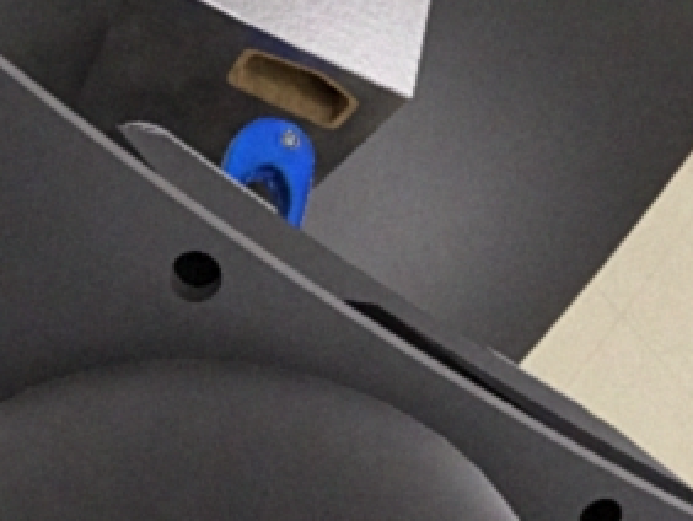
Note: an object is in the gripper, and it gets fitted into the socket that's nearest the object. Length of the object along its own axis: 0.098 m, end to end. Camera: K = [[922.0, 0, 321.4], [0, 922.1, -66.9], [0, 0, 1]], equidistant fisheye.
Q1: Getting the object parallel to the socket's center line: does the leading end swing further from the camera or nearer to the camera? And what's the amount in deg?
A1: further, 5 degrees
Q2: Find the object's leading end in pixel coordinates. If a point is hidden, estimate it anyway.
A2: (281, 127)
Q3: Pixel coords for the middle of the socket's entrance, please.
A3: (294, 88)
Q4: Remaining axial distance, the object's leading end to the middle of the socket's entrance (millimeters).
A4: 10.6 mm
